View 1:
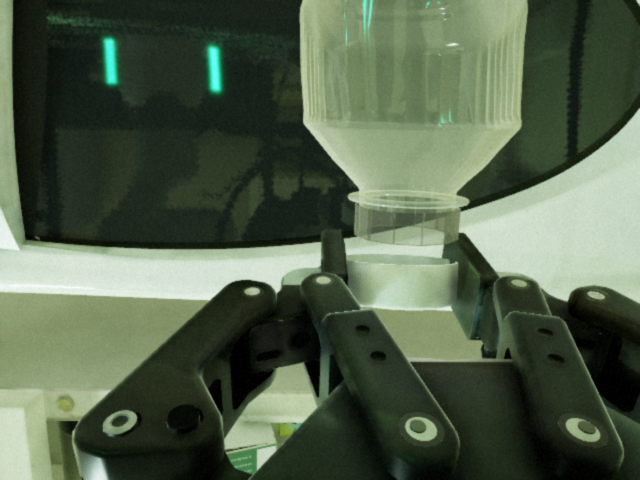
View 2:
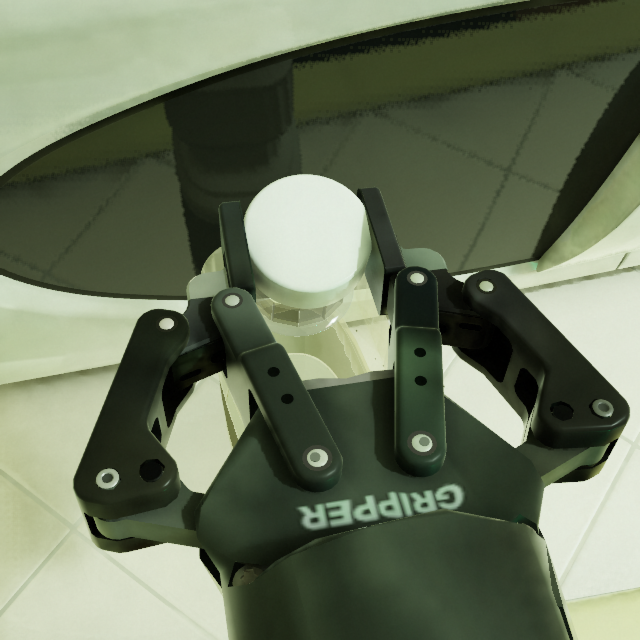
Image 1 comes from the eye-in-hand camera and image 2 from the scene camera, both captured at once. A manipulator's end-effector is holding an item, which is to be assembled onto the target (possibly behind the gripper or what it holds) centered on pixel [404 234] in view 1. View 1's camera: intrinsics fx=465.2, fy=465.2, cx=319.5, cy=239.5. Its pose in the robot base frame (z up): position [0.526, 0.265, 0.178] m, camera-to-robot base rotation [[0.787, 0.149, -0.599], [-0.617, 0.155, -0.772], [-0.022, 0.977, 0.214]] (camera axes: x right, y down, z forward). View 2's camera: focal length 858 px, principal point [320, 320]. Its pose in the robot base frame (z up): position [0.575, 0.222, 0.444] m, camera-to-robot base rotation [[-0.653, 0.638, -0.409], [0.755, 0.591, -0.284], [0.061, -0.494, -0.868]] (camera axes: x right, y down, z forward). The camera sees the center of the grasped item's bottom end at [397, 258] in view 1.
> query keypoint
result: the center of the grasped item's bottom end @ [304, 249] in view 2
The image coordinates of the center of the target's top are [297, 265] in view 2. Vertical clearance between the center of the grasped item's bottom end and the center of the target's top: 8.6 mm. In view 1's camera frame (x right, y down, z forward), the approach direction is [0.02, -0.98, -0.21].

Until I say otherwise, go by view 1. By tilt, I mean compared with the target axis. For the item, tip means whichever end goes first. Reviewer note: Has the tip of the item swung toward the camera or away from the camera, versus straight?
The tip has swung 9° away from the camera.
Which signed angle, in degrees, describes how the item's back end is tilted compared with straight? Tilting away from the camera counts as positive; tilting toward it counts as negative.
-9°
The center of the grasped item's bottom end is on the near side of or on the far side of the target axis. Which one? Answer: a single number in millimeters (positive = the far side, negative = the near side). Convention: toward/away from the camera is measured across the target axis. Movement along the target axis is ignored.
-0.5
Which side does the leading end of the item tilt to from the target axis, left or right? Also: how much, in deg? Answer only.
left, 1°
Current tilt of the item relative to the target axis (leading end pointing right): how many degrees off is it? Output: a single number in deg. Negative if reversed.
-1
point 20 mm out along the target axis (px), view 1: [401, 290]
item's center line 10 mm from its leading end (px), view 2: [307, 236]
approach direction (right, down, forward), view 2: [-0.06, 0.49, 0.87]
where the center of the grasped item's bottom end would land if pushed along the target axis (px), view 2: [303, 264]
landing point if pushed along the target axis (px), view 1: [398, 234]
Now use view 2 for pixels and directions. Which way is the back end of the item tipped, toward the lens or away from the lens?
Toward the lens
